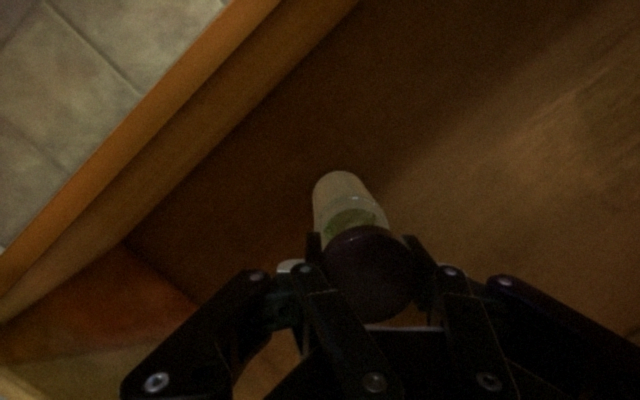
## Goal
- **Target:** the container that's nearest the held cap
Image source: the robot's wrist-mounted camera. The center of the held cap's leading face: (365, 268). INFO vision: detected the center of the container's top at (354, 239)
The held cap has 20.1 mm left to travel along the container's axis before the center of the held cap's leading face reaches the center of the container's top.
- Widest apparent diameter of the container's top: 73 px
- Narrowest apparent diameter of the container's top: 66 px
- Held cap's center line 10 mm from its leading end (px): (368, 279)
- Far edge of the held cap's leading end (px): (378, 307)
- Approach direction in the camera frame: [-0.03, -0.27, 0.96]
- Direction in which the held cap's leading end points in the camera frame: [-0.03, -0.26, 0.96]
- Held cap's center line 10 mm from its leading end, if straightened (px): (368, 279)
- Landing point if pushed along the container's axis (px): (358, 250)
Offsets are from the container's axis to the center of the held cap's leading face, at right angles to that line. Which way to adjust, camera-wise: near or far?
Near.
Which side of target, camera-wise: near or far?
Far.
